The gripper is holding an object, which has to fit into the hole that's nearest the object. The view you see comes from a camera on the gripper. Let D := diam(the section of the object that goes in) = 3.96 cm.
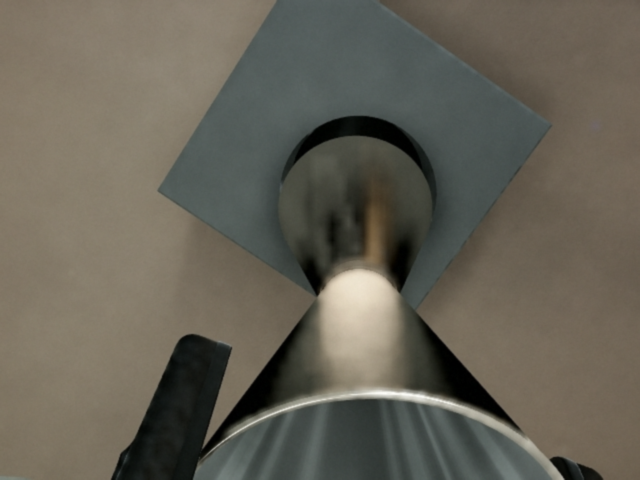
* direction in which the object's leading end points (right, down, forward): [0.03, -0.38, 0.92]
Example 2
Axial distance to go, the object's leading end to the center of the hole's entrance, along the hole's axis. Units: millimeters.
Unclear from nearly end-on: about 0 to 8 mm. A side view would settle it.
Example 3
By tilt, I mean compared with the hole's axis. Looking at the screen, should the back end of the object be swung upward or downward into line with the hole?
upward
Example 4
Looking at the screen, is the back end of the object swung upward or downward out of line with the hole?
downward
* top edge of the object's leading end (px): [355, 135]
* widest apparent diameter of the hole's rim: 157 px
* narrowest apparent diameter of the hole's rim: 155 px
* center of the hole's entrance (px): [357, 195]
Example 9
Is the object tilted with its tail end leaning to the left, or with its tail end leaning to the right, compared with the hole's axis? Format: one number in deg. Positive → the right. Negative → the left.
1
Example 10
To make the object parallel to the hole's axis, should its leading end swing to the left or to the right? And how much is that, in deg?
1° right
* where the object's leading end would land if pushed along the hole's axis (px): [354, 207]
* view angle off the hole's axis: 7°
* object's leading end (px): [354, 210]
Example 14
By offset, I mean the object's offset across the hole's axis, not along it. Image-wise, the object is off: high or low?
Low
